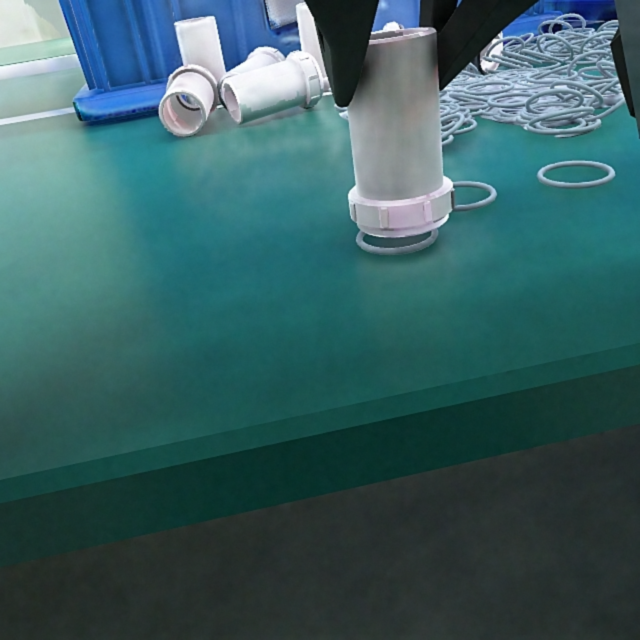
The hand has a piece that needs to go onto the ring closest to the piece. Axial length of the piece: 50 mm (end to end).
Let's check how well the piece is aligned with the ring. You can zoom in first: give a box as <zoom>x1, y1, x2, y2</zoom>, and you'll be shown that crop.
<zoom>210, 0, 570, 360</zoom>
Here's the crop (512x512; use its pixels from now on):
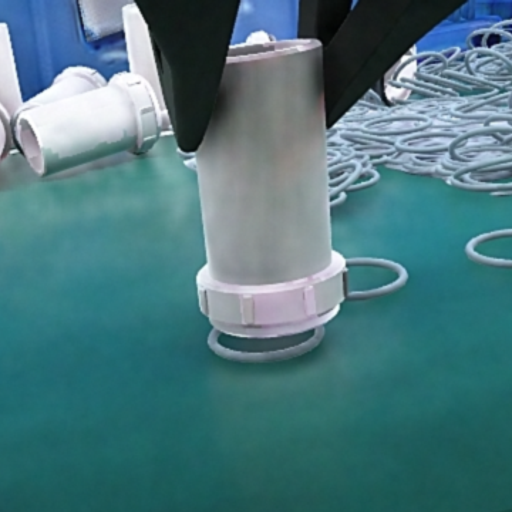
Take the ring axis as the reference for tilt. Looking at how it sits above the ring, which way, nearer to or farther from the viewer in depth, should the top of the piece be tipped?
Toward the viewer
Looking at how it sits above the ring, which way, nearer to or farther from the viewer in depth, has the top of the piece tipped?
Away from the viewer
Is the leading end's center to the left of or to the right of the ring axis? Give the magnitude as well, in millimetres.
2.0 mm right
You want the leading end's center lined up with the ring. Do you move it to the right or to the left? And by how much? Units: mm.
2.0 mm left
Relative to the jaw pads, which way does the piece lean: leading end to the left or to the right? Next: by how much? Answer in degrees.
1° right
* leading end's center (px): (273, 314)
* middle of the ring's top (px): (265, 330)
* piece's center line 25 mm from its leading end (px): (263, 192)
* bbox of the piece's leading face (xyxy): [209, 293, 339, 339]
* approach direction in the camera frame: [0.13, 0.85, 0.50]
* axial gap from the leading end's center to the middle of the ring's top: 3.2 mm
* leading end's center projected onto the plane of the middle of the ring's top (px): (274, 329)
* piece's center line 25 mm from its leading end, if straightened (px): (265, 193)
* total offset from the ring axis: 2.0 mm
